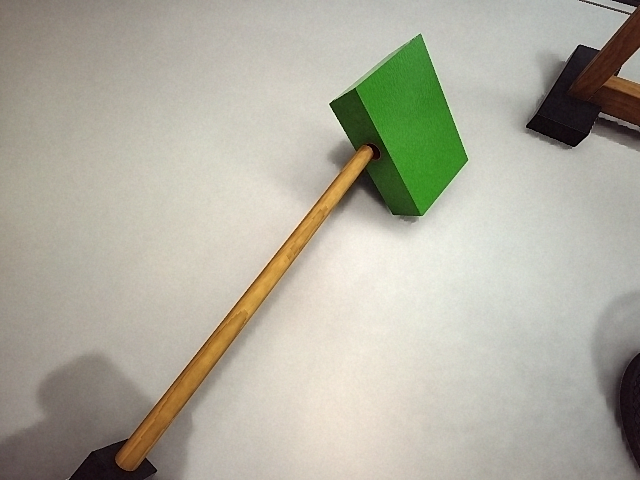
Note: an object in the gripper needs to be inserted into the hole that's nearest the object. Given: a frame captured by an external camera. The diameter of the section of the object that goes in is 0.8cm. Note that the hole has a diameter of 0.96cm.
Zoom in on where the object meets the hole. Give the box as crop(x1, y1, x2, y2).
crop(320, 100, 420, 200)
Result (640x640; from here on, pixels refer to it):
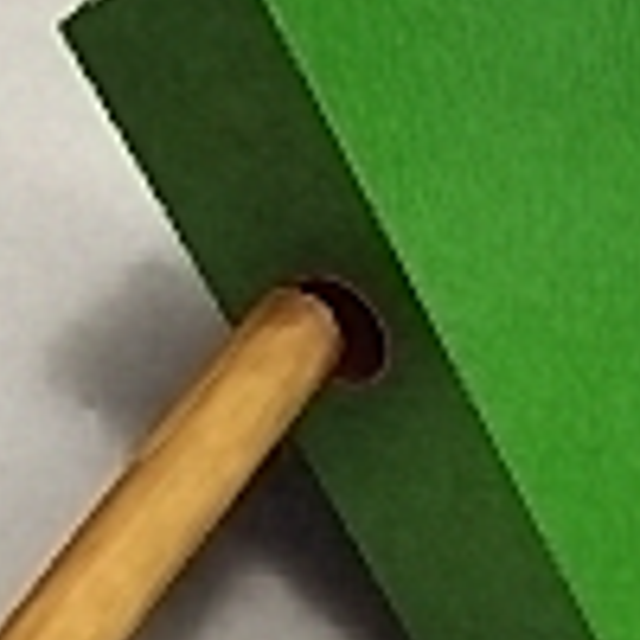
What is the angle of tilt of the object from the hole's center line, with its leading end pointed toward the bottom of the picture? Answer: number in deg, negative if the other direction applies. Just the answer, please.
-7
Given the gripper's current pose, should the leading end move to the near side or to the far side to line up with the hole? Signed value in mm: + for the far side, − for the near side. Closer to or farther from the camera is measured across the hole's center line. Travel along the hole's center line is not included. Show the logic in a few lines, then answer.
Leading end at [306, 320], hole at [335, 330]
Gap along the axis ≈ 0.7 mm
Pushed straight in, it lands at [311, 315]
Its miss has a component of 7.6 px to the far side
Scale that way ≈ 8.13 px/mm
Offset = 7.6 / 8.13 = 0.9 mm
=> -0.9
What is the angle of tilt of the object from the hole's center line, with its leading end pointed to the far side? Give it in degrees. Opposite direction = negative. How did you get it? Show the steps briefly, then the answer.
If it were straight, the object would be seen about 52° from end-on
It's seen about 50° from end-on
Its rear end leans 52 - 50 = 2° to the near side, so its leading end points to the far side
=> 2
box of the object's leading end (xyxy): [263, 278, 350, 361]
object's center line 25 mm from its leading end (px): [142, 532]
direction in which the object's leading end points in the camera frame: [0.56, -0.76, 0.34]
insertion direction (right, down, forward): [0.66, -0.69, 0.30]
